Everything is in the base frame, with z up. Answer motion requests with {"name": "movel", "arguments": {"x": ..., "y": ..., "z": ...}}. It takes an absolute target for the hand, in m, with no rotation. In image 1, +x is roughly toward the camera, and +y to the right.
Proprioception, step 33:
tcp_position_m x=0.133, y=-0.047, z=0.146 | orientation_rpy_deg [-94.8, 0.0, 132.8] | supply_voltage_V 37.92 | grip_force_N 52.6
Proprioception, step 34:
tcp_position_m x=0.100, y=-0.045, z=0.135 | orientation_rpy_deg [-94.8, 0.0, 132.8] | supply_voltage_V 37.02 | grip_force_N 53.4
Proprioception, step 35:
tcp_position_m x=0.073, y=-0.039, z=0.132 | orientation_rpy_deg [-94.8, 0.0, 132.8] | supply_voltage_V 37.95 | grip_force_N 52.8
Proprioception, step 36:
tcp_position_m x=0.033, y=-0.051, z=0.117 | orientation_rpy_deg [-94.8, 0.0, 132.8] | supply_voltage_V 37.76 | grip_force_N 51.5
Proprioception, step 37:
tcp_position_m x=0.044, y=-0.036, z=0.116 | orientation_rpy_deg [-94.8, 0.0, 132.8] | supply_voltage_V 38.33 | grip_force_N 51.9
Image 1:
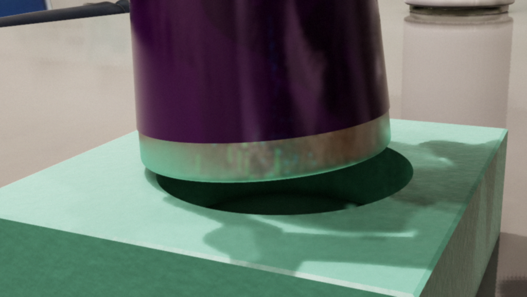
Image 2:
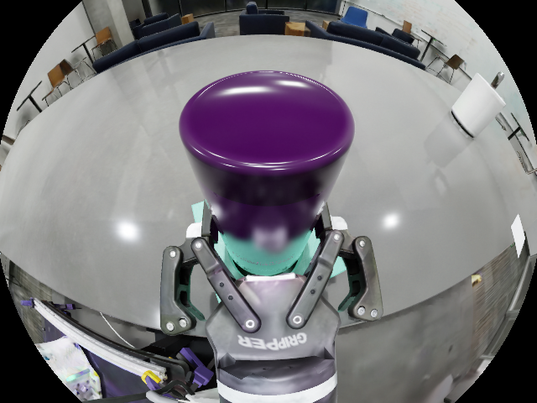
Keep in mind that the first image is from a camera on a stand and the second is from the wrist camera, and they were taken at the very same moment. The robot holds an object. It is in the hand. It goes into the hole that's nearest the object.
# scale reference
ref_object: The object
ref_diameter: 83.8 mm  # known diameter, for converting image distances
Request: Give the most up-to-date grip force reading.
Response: 51.9 N
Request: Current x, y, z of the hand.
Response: x=0.044, y=-0.036, z=0.116
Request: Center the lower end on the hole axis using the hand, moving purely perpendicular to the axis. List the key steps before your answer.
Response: Now at x=0.044, y=-0.036, z=0.116
Move by x=0.006, y=0.005, z=0.000
x: 0.044 + 0.006 = 0.050
y: -0.036 + 0.005 = -0.031
z: 0.116 + 0.000 = 0.116
Answer: {"name": "movel", "arguments": {"x": 0.050, "y": -0.031, "z": 0.116}}
